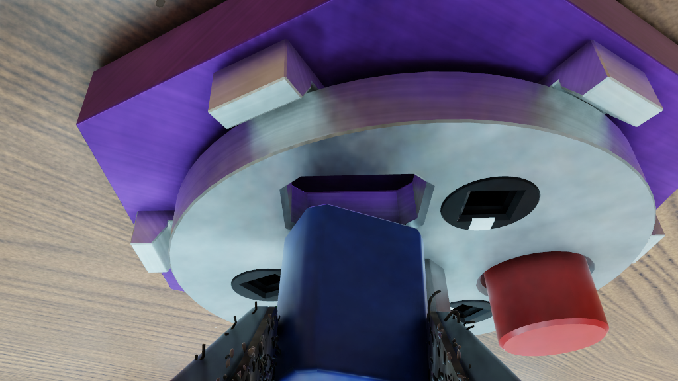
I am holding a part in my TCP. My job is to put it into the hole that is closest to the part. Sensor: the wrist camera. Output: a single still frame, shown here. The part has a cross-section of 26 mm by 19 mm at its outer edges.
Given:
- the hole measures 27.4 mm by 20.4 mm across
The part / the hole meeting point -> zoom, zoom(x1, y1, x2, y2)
zoom(230, 101, 510, 381)
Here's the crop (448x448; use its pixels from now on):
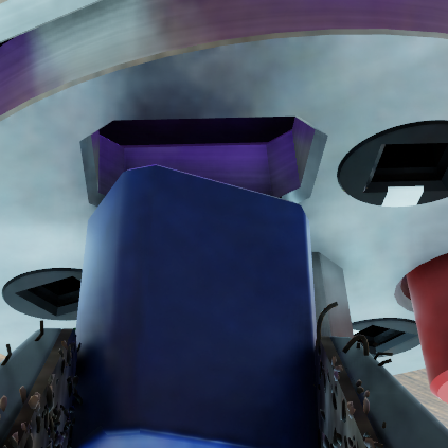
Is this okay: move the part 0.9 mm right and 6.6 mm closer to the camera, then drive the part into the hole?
No. Swing the part's tail end 4.1° right, pivoting on its leading end. Turn it 23.2° counterclockwise, as seen from its tail end. Then make that move, and push it straight in.
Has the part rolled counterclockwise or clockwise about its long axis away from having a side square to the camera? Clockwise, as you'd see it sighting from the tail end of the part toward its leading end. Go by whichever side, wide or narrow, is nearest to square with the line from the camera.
Clockwise
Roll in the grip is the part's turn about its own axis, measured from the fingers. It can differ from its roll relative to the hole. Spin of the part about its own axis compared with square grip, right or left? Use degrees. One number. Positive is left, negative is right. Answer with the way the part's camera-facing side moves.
-24.2
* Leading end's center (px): (197,214)
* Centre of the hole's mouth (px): (202,171)
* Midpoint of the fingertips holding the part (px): (195,375)
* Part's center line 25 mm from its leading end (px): (193,403)
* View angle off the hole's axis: 57.6°
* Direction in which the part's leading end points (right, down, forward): [0.04, -0.82, 0.58]
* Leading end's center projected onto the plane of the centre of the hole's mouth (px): (196,197)
